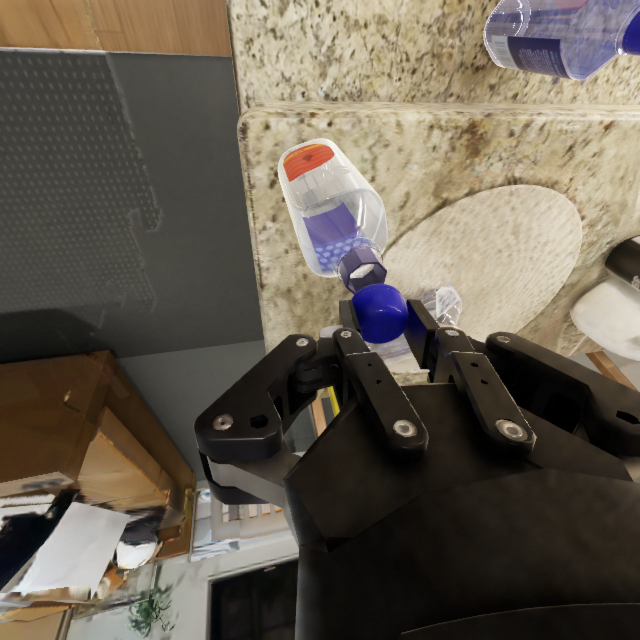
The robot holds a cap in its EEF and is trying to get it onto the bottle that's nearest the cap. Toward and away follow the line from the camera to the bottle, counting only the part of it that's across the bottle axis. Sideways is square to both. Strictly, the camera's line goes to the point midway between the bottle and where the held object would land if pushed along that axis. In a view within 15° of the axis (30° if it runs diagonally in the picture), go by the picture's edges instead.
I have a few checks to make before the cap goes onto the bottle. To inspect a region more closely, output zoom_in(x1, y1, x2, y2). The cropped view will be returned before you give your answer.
zoom_in(310, 230, 440, 360)
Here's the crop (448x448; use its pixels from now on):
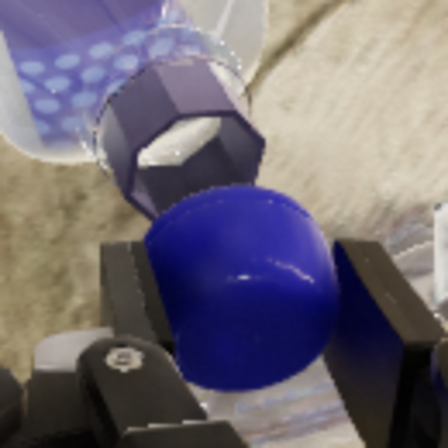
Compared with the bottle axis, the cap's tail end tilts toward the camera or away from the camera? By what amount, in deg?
toward, 5°
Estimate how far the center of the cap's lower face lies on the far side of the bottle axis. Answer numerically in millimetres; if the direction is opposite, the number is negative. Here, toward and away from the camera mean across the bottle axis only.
5
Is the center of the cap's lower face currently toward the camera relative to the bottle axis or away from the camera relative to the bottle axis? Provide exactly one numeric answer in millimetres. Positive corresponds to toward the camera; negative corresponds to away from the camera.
-5
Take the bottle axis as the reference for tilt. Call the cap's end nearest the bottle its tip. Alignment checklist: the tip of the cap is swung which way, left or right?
right
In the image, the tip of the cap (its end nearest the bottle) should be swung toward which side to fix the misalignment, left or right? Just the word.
left
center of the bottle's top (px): (194, 170)
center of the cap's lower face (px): (227, 253)
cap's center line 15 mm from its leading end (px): (240, 316)
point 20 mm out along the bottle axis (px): (233, 244)
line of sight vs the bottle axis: 43°
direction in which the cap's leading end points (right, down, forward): [-0.01, -0.71, 0.71]
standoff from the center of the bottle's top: 16 mm
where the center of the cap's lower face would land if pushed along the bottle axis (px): (196, 193)
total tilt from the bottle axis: 11°
